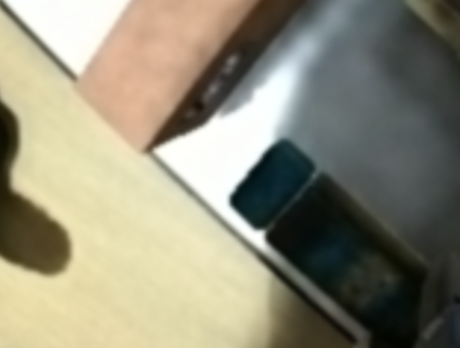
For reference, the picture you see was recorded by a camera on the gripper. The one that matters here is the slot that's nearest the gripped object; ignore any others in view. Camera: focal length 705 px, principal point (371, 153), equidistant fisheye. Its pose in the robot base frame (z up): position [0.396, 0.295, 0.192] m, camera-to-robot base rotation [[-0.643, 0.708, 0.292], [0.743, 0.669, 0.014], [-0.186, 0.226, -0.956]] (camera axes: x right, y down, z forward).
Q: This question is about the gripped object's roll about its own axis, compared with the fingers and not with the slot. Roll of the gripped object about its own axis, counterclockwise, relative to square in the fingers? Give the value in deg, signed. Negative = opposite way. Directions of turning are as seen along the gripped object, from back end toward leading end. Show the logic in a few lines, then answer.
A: Across its leading end, its midline runs from (228, 196) to (277, 137)
Square in the fingers, that would run from (226, 199) to (280, 135)
So it's rolled about 10° counterclockwise
So: 10

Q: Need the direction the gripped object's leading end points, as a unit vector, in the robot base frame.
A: [-0.01, -1.00, 0.01]

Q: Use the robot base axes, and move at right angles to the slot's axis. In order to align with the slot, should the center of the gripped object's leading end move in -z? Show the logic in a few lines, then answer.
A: Move down in the image ≈ -8.3 mm, along [0.92, 0.00, 0.39]
Move away from the camera ≈ 8.7 mm, along [0.39, 0.00, -0.92]
z: -8.3 × 0.39 + 8.7 × -0.92 = -11.2 mm
So: yes

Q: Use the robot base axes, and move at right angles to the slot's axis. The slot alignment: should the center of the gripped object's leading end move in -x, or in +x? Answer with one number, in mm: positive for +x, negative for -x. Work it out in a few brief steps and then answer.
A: Move down in the image ≈ -8.3 mm, along [0.92, 0.00, 0.39]
Move away from the camera ≈ 8.7 mm, along [0.39, 0.00, -0.92]
x: -8.3 × 0.92 + 8.7 × 0.39 = -4.2 mm
So: -4.2

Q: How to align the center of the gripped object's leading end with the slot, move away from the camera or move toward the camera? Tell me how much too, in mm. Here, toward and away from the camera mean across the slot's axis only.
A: Hard to tell from this view: probably between 2.0 mm away and 16.0 mm away. A closer look or another angle would help.

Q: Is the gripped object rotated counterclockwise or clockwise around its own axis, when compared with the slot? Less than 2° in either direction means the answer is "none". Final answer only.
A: counterclockwise

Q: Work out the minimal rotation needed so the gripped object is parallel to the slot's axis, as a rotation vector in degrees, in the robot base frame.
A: [1, 0, 0]

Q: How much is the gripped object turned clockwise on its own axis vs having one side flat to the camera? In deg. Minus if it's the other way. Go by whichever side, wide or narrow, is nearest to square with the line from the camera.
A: -29

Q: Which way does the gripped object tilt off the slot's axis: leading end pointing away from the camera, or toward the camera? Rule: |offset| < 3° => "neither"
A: neither

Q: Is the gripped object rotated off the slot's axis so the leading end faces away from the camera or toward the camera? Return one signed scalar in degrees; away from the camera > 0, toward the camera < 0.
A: -1
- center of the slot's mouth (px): (215, 84)
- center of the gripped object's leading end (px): (252, 168)
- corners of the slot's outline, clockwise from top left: (234, 51), (250, 48), (199, 113), (181, 120)
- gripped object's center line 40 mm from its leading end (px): (389, 291)
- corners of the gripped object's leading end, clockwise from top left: (270, 143), (284, 132), (236, 190), (220, 203)
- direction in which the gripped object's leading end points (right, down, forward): [-0.74, -0.67, -0.03]
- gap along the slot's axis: 20.4 mm
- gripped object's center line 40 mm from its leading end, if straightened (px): (390, 291)
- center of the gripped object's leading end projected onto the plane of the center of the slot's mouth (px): (184, 105)
